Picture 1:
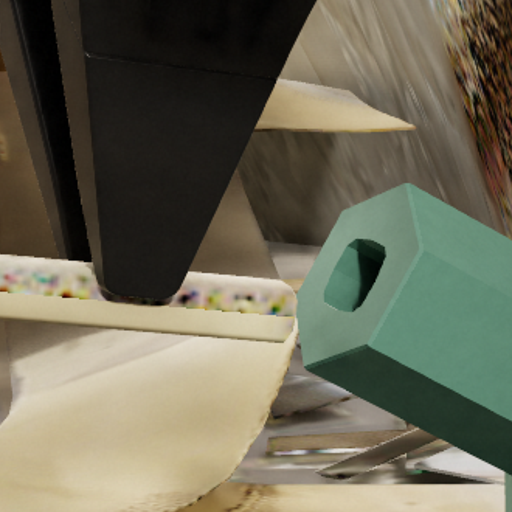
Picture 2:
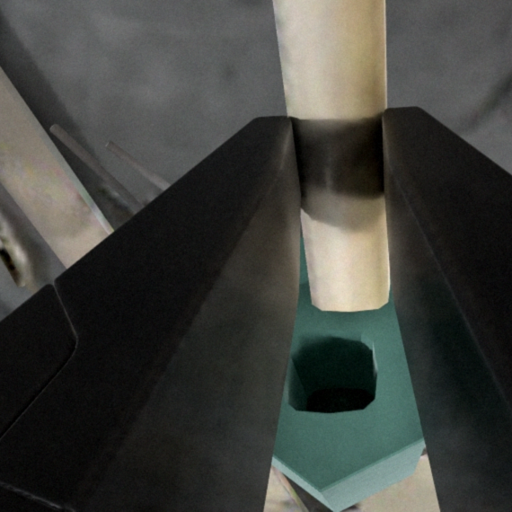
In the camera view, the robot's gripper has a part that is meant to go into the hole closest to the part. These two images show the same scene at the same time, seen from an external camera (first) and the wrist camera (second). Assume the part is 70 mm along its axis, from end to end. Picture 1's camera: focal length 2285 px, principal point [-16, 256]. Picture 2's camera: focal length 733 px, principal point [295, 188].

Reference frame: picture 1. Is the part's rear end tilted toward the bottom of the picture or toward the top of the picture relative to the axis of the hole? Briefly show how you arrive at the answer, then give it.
Leading end at [284, 311]
30 mm back along its center line: [94, 295]
If it were straight, that would be at [115, 223]
The difference has a component of 73.3 px toward the bottom of the picture
At about 7.05 px/mm, that's 73.3 / 7.05 = 10.4 mm
Its rear end leans asin(10.4 / 30) = 20° that way, so its leading end points toward the top of the picture
Answer: Down
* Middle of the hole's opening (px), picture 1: [354, 274]
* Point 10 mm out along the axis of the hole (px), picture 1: [299, 245]
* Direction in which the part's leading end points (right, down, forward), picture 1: [0.94, 0.09, 0.32]
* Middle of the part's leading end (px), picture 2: [350, 291]
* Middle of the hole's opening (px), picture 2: [329, 370]
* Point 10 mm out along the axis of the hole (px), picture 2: [324, 351]
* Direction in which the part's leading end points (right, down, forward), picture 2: [0.10, 0.74, 0.67]
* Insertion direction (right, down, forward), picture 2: [0.10, 0.46, 0.88]
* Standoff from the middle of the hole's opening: 5.8 mm
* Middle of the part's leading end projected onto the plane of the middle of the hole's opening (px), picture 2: [351, 304]
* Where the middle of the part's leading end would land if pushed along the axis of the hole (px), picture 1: [315, 328]
